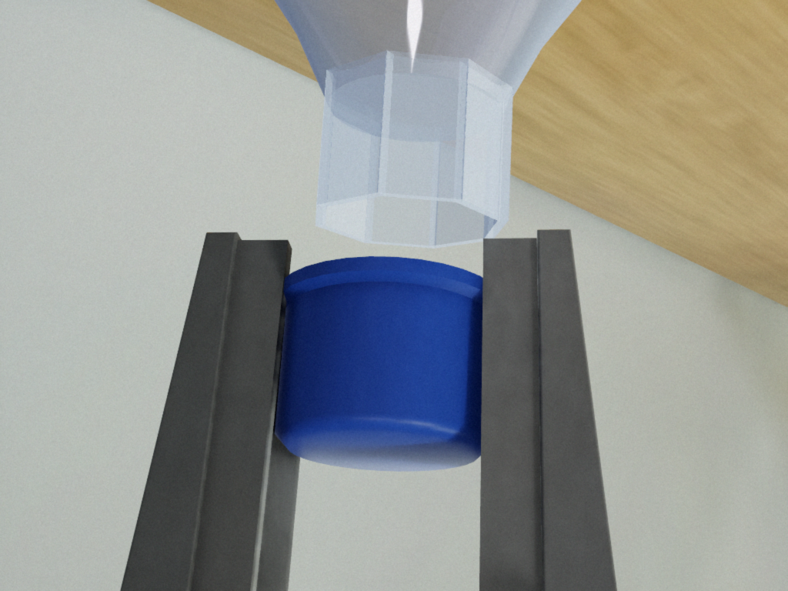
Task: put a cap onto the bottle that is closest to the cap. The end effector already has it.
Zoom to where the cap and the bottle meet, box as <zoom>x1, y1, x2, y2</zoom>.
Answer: <zoom>220, 150, 580, 510</zoom>
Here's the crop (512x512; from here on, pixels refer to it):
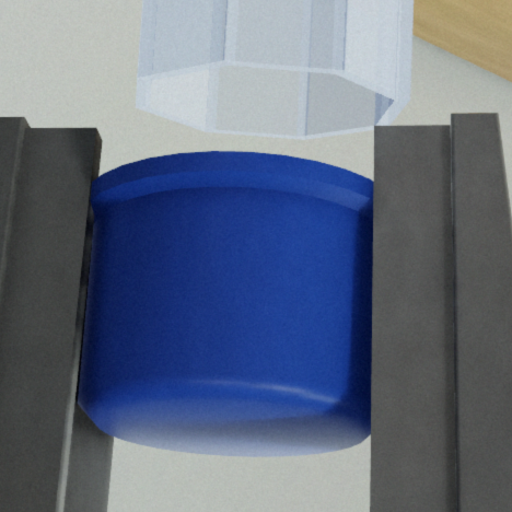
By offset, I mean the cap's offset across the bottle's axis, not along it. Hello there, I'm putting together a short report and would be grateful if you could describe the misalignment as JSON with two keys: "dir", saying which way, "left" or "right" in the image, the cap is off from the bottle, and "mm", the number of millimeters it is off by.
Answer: {"dir": "left", "mm": 1.9}
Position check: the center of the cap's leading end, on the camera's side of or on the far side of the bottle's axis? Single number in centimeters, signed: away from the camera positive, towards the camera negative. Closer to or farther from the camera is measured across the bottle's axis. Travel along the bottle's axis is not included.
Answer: 1.19
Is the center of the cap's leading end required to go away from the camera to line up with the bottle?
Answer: no
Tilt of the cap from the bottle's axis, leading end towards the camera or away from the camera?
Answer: away
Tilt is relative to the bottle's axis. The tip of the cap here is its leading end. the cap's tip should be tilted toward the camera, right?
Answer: yes
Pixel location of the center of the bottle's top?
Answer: (267, 104)
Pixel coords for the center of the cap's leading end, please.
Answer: (241, 215)
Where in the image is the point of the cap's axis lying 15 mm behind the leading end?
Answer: (235, 353)
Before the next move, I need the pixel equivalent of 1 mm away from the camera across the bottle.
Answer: 2.8
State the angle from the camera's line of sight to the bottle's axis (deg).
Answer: 74
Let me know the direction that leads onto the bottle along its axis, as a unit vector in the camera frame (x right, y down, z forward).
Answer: [0.06, -0.98, 0.20]
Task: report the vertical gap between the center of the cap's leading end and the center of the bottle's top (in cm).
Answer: 0.89
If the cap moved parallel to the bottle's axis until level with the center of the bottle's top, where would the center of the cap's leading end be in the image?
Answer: (246, 133)
